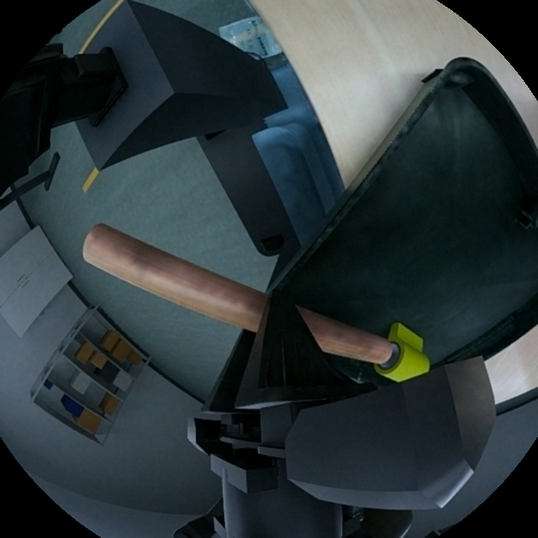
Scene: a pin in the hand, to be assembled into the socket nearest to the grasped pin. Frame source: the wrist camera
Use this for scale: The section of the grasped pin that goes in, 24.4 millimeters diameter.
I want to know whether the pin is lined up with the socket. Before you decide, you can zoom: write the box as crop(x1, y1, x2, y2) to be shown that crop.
crop(320, 280, 440, 400)
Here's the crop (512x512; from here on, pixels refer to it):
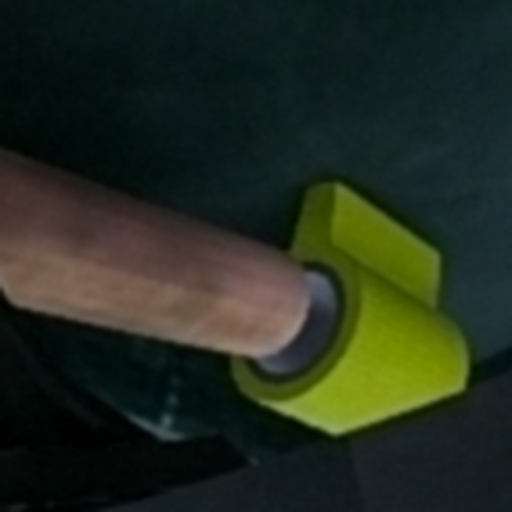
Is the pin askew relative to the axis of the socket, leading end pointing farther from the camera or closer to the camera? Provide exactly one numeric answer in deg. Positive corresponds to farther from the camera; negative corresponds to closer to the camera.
+9
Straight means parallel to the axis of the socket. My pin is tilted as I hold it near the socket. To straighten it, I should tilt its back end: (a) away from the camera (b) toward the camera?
a
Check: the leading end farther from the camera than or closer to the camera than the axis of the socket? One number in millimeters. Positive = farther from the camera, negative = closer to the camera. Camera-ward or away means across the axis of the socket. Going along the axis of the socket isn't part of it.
-8.3
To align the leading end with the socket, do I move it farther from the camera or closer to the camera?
Farther
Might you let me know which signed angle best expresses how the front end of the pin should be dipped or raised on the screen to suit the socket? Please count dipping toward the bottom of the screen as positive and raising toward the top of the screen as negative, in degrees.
+7°
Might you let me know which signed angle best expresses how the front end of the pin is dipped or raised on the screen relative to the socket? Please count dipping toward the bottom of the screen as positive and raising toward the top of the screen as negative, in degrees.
-7°
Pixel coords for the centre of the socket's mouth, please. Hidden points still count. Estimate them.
[292, 321]
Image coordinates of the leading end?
[268, 303]
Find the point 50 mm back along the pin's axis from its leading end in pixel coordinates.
[117, 261]
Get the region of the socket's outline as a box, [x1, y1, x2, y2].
[251, 272, 335, 372]
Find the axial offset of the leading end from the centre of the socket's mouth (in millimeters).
18.7 mm
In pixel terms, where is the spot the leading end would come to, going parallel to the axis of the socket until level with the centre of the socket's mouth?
[316, 329]
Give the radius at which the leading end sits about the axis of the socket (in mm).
8.3 mm
